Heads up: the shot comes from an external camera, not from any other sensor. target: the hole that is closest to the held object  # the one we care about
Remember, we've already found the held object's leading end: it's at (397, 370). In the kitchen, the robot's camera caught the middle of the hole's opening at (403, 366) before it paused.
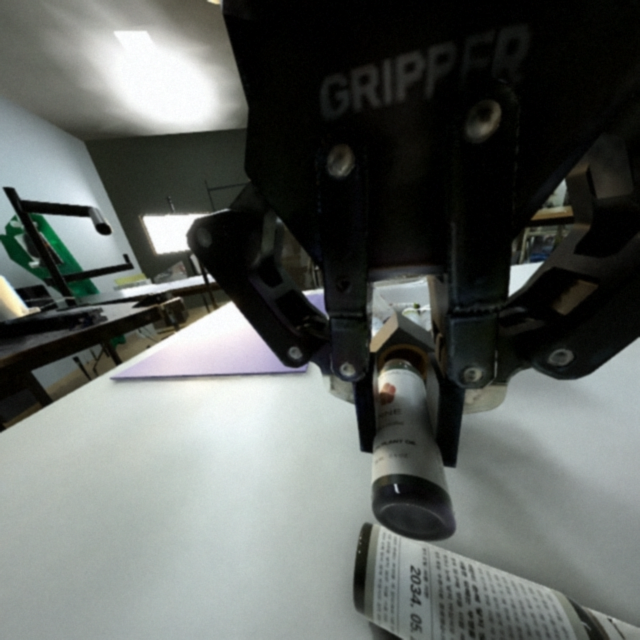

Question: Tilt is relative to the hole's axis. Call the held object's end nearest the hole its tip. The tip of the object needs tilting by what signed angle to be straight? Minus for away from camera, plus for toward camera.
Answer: -4°

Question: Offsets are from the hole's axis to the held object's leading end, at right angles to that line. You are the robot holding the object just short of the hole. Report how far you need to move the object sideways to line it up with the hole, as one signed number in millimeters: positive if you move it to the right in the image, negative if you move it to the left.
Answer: +3 mm

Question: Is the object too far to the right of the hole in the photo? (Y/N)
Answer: N

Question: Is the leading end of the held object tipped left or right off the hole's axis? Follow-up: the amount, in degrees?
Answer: Right, 1 deg

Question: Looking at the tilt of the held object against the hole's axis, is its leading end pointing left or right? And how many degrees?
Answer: Right, 1 deg

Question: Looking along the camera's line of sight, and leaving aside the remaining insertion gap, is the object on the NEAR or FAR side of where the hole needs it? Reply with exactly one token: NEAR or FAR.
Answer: NEAR

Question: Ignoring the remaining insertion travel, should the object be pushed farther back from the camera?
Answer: Yes.

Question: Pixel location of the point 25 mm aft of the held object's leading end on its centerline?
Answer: (400, 403)

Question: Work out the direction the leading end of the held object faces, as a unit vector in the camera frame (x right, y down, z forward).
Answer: [0.26, -0.44, 0.86]

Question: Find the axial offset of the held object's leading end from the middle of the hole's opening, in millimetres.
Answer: 8 mm

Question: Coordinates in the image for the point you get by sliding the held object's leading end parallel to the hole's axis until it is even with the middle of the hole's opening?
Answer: (397, 362)
